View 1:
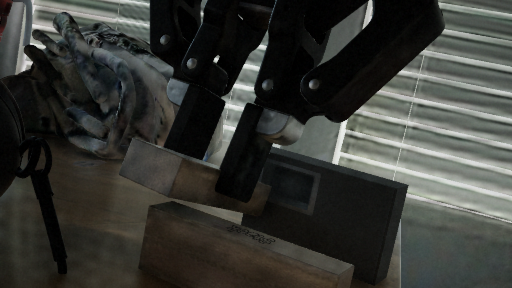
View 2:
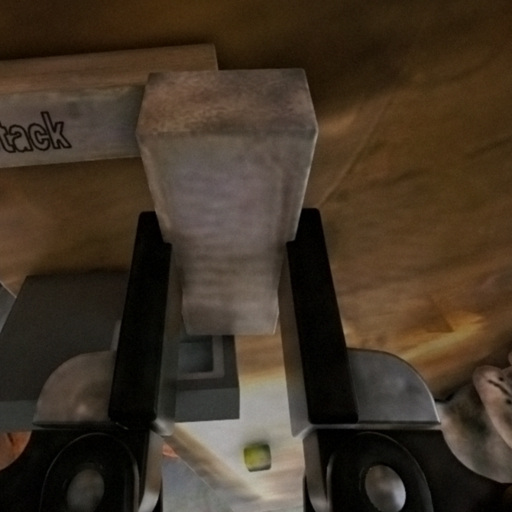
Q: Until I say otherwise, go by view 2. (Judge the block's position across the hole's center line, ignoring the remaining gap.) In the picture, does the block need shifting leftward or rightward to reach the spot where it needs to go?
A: It needs shifting leftward.
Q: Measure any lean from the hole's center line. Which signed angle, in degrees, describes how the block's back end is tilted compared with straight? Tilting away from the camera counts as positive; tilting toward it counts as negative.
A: -14°
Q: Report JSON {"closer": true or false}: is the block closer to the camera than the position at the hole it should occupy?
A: {"closer": false}
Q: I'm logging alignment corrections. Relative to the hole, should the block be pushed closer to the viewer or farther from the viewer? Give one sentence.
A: It should be pushed closer to the viewer.
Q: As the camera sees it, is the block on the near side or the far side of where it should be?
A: the far side
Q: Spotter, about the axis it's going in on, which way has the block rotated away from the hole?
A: Clockwise
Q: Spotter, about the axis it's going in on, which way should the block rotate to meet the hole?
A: Counterclockwise
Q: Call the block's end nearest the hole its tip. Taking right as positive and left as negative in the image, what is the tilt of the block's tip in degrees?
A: 2°
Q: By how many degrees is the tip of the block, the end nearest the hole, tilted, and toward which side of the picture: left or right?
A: 2° to the right
